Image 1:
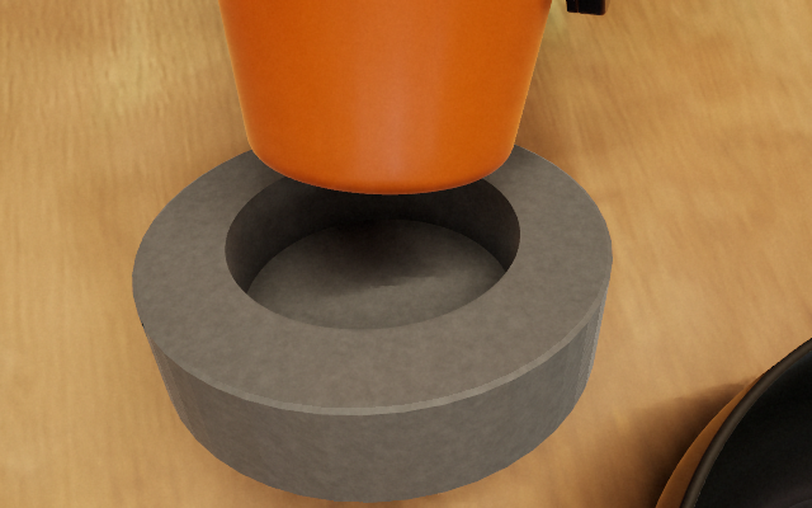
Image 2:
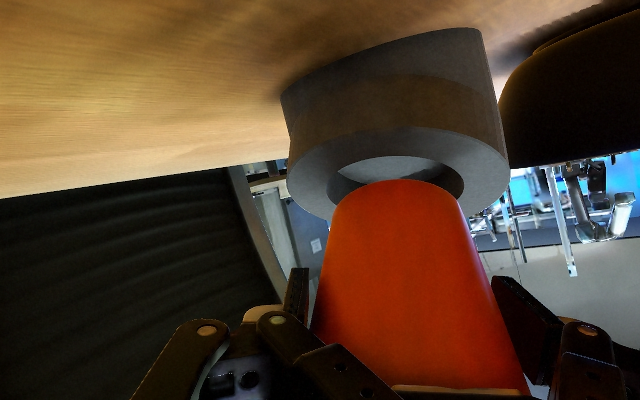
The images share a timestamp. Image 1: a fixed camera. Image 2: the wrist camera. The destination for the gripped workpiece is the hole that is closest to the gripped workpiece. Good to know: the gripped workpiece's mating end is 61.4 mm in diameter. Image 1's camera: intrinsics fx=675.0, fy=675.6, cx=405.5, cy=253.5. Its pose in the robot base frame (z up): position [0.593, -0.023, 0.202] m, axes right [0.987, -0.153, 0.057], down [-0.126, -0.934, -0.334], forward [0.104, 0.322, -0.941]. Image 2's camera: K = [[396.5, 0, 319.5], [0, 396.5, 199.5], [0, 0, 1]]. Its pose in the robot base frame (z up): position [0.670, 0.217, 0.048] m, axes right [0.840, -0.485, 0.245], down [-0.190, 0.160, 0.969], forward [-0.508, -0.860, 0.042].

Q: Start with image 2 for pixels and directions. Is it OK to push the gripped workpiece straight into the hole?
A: Not yet. Swing the gripped workpiece's rear end 2° left and 11° farther from the camera, pivoting on its leading end. Shift the gripped workpiece 0.77 cm farther from the camera. Then guide it straight in.
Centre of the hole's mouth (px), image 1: (372, 227)
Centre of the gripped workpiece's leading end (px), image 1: (381, 150)
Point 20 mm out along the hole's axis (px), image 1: (366, 148)
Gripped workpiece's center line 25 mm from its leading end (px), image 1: (384, 32)
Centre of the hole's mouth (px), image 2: (392, 192)
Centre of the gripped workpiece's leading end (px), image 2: (395, 214)
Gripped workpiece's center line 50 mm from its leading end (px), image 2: (402, 323)
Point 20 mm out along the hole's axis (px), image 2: (393, 230)
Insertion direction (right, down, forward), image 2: [0.06, -0.90, 0.43]
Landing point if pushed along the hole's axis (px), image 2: (394, 184)
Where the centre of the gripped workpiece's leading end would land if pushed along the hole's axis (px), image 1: (384, 208)
